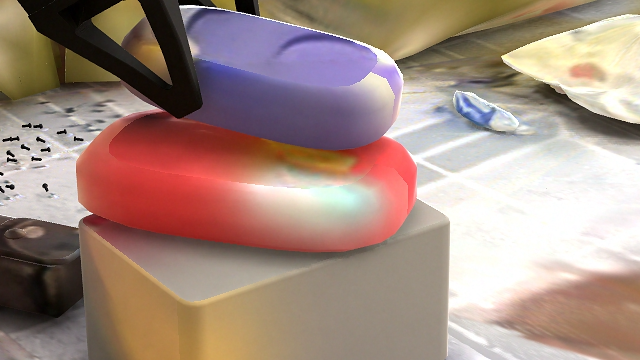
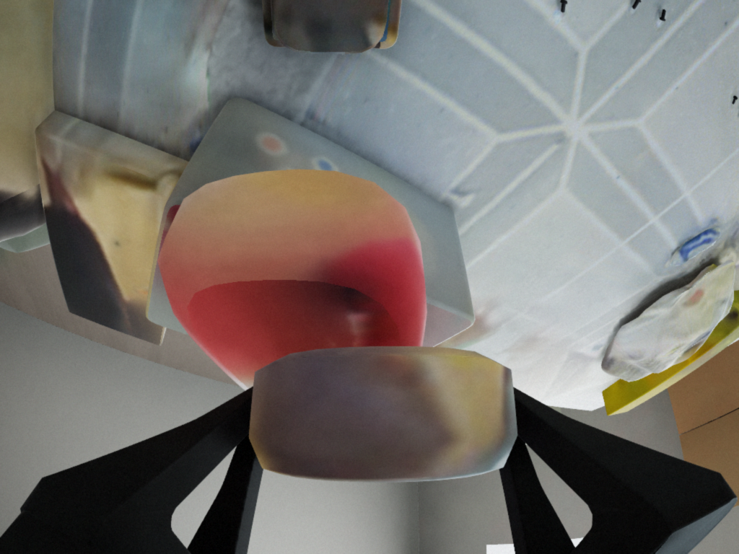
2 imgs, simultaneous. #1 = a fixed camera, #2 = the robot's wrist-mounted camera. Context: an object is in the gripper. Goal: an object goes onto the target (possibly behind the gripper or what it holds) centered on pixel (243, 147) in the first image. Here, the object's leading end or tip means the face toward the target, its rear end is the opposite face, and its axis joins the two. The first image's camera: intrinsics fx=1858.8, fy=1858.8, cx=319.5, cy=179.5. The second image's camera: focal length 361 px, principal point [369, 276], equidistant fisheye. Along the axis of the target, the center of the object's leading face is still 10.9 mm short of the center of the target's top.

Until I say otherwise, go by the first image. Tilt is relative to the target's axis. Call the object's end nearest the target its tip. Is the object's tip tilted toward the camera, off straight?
No.

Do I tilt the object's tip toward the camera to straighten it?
Yes.

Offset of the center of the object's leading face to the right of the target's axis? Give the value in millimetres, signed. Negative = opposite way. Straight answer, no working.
6

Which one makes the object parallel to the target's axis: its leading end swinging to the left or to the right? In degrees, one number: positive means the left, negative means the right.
-7

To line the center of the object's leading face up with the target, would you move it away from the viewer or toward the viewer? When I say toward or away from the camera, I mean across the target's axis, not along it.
toward

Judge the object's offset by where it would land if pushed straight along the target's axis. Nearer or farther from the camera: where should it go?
nearer

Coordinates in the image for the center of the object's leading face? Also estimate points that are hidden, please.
[256, 102]

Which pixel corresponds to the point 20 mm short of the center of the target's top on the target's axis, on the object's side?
[242, 106]

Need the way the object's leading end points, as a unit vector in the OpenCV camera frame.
[-0.10, 0.88, 0.47]

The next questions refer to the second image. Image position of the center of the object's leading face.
[380, 395]

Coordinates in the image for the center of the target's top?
[309, 371]

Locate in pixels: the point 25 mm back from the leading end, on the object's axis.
[380, 463]

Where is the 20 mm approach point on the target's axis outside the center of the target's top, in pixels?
[306, 420]

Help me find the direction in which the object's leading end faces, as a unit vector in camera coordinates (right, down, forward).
[0.01, -0.87, 0.48]

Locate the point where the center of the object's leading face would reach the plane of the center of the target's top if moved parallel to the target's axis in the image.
[380, 367]

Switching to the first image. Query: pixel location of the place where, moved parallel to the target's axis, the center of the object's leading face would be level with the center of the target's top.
[256, 123]

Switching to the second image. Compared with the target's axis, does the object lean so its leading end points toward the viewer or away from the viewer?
toward

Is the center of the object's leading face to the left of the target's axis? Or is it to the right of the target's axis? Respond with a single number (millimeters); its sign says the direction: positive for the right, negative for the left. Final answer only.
27

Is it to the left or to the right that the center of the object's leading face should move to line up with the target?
left
